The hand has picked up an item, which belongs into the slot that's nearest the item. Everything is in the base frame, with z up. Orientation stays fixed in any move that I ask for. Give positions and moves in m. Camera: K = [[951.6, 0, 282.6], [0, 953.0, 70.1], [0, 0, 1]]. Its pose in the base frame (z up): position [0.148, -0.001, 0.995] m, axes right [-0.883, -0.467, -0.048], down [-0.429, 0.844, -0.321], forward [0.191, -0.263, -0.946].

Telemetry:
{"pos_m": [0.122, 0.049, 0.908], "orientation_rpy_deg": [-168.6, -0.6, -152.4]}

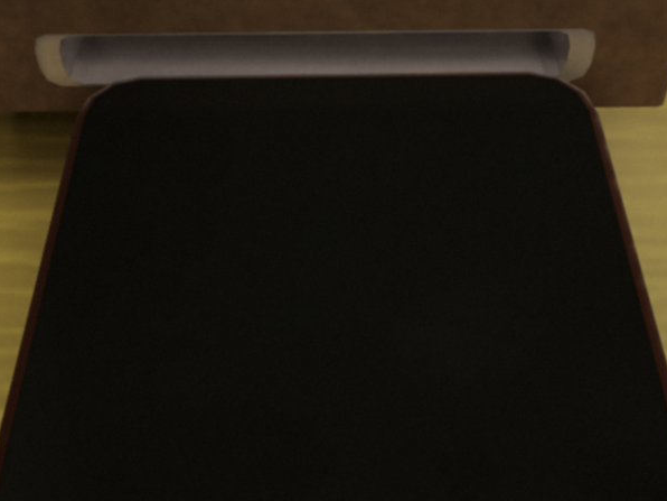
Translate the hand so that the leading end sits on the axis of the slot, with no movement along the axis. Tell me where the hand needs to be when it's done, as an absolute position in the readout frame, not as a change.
[0.126, 0.049, 0.911]
